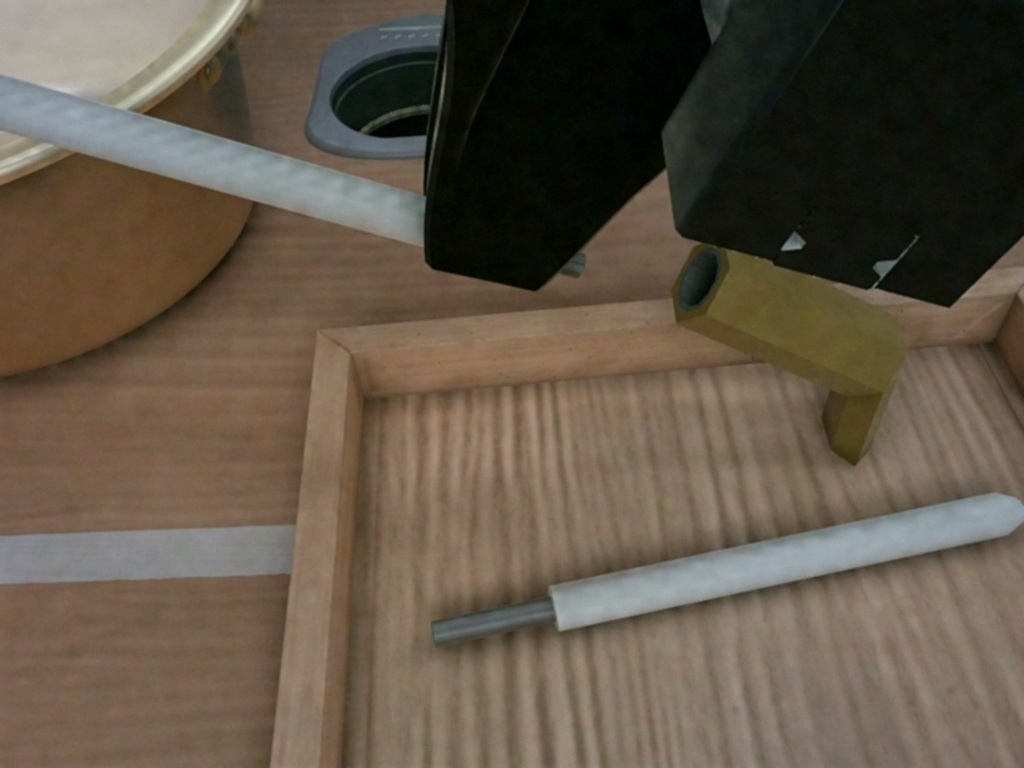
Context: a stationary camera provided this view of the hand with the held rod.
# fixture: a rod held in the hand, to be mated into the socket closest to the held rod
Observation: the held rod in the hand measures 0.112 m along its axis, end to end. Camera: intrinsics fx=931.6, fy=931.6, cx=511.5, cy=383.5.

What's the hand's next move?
Swing the rod's rear end 7 deg up in the image and 6 deg closer to the camera, pivoting on its leading end. Move the rod 6.1 mm up in the image and 8.5 mm closer to the camera. Then push it straight in.
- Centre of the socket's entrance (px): (699, 279)
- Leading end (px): (581, 266)
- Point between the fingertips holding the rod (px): (467, 240)
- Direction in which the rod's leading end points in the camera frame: [0.94, 0.23, 0.24]
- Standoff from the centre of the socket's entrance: 17.7 mm
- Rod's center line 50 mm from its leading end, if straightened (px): (311, 149)
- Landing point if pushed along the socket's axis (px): (663, 301)
